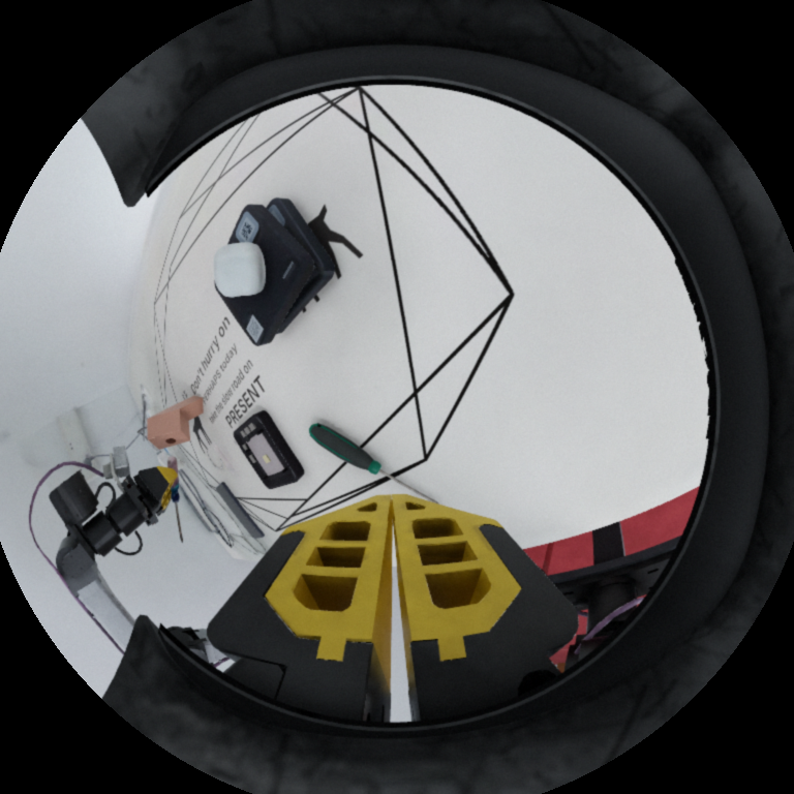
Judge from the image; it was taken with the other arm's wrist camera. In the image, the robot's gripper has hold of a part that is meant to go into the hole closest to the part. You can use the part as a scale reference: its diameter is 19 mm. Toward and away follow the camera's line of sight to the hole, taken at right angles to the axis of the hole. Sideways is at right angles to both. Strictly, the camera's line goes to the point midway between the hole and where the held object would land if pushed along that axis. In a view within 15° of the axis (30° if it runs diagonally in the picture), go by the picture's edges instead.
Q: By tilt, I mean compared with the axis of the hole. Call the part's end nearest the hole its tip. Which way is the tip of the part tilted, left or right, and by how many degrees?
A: Right, 2.6 degrees
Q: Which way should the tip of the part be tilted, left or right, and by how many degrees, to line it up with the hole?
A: Left, 2.6 degrees
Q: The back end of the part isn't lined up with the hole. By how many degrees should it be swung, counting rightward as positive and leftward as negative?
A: +2.6°
